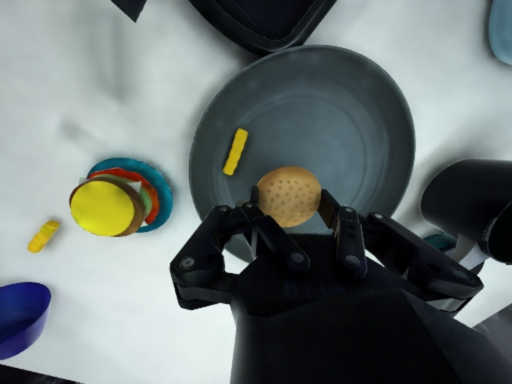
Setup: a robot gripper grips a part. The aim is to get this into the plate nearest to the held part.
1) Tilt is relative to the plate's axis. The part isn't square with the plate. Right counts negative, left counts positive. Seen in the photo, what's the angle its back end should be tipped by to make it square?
-5°

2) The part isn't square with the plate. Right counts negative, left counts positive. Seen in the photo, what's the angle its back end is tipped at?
5°

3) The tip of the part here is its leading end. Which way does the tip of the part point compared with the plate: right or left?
Right

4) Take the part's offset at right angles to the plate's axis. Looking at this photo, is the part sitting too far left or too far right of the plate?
It's sitting too far left.

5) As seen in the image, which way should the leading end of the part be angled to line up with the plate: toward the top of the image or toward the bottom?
bottom

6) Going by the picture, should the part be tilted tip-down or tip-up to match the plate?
tip-down

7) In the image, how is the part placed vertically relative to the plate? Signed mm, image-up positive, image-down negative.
-8.2 mm

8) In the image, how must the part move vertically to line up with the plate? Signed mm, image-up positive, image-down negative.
+8.2 mm
